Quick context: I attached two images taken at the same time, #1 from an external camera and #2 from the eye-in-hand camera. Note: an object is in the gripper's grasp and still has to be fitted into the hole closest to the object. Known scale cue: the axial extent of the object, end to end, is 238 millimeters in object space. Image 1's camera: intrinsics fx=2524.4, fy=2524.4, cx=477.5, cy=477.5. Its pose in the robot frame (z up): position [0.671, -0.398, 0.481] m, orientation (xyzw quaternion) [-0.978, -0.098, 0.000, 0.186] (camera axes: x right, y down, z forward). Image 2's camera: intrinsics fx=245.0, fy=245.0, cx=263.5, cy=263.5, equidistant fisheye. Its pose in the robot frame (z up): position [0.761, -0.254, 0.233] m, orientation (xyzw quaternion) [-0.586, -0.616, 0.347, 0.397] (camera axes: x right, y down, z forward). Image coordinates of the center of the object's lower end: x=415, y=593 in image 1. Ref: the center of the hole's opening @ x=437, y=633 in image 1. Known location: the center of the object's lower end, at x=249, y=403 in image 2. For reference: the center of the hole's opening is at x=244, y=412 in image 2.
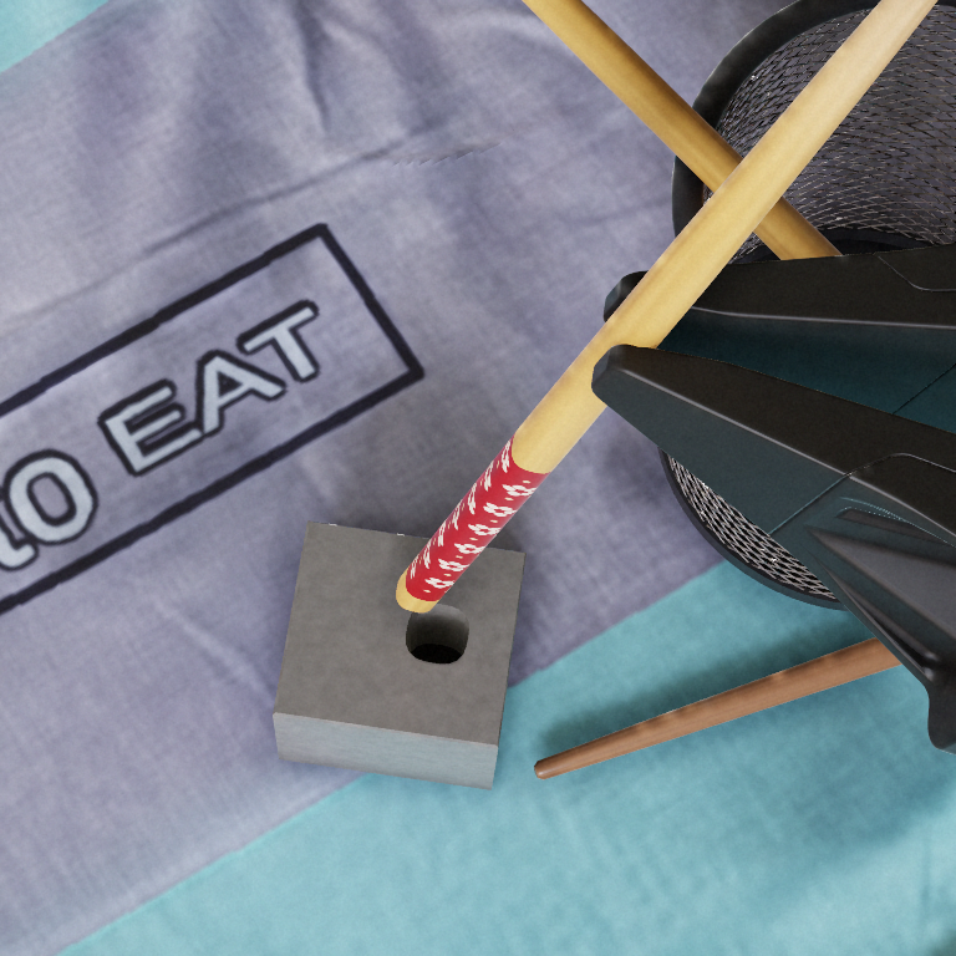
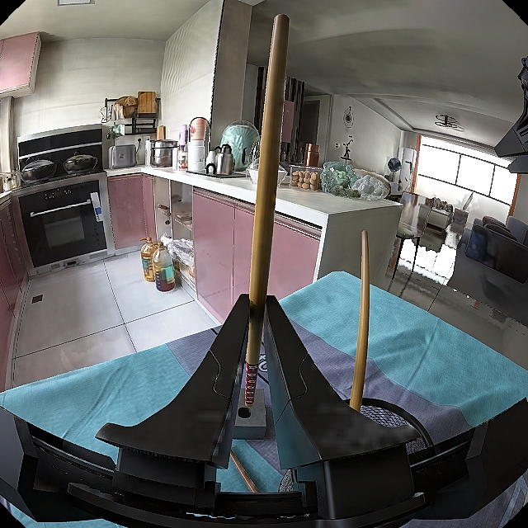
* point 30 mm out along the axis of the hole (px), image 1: x=440, y=581
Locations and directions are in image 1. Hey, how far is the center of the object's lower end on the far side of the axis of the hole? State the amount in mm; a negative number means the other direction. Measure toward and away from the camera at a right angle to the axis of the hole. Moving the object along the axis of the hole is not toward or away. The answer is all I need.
5
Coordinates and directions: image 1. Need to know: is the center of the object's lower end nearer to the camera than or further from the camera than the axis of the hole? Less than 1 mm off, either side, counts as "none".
further
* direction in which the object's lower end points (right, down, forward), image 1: [-0.24, 0.31, 0.92]
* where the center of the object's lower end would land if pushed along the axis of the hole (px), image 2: x=249, y=408
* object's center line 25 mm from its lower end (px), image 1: x=446, y=556
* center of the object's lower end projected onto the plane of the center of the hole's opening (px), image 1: x=414, y=608
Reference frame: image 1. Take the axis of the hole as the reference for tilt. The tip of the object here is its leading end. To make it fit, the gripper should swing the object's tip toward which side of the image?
Right
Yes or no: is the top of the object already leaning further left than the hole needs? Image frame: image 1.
no
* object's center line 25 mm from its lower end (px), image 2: x=250, y=393
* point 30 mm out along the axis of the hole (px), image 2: x=245, y=395
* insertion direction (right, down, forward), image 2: [-0.08, 0.89, 0.45]
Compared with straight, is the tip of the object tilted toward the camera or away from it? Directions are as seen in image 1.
The tip is tilted 2.3° away from the camera.
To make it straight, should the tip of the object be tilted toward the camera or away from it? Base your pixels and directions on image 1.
The tip should be tilted 2.3° toward the camera.
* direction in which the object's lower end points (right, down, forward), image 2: [-0.07, 0.78, 0.63]
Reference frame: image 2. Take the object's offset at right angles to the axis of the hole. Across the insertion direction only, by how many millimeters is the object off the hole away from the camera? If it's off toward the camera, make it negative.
+5 mm
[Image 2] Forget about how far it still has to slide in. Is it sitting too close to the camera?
No
